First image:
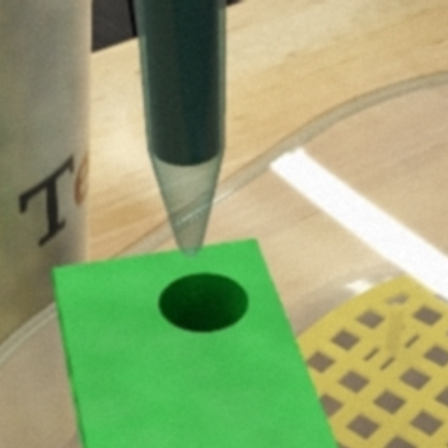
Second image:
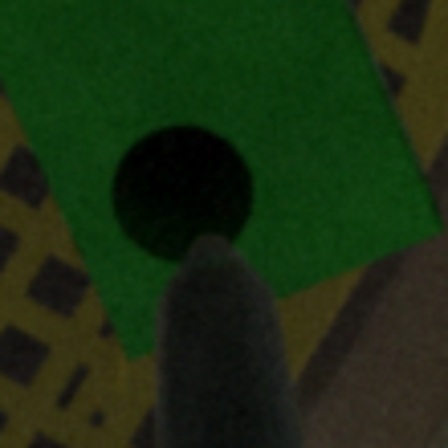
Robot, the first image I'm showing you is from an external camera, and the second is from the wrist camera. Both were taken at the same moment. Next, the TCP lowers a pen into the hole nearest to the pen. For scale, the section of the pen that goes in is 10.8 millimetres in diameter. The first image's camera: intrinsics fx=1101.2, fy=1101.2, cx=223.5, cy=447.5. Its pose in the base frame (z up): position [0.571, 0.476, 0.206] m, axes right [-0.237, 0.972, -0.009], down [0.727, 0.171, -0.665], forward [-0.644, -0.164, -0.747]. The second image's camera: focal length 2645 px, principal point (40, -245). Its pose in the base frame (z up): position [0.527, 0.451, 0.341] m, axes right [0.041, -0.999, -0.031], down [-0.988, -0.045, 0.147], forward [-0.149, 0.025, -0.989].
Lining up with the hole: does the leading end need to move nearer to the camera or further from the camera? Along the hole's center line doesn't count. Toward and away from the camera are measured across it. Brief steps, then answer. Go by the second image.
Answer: The second image: leading end at (211, 247), hole at (182, 194)
The first image: leading end at (190, 253), hole at (203, 301)
Let g be the gap along the axis, d the offset away from the second image's camera, and s the offset to the right in the second image
s ≈ 2.2 mm
In the second image it looks 5.1 mm out along the axis: 0.31 g + 0.95 d - 0.01 s = 5.1
In the first image it looks 7.2 mm out along the axis: 0.76 g + 0.65 d + 0.09 s = 7.2
Solving: g = 6.4 mm, d = 3.3 mm
Answer: Nearer
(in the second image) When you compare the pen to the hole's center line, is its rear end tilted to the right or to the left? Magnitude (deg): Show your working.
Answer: Leading end at (211, 247)
30 mm back along its center line: (222, 372)
If it were straight, that would be at (223, 369)
The difference has a component of 1.2 px to the left
At about 12.27 px/mm, that's 1.2 / 12.27 = 0.1 mm
Its rear end leans asin(0.1 / 30) = 0° that way
Answer: 0 deg
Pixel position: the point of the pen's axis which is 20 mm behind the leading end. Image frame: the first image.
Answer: (186, 133)
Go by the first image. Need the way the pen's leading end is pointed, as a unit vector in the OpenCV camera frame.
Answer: [0.00, 0.67, 0.74]
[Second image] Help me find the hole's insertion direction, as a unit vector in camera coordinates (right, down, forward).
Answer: [0.03, -0.15, 0.99]
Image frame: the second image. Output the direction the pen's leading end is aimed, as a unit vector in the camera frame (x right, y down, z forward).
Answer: [0.03, -0.15, 0.99]
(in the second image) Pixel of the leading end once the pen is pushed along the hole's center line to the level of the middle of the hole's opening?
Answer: (208, 225)
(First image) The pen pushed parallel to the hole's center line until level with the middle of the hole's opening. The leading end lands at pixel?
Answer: (191, 286)
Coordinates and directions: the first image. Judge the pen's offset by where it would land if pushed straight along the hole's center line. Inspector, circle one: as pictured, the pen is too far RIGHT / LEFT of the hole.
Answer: Left
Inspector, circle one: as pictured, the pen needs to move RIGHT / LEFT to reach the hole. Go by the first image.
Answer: Right
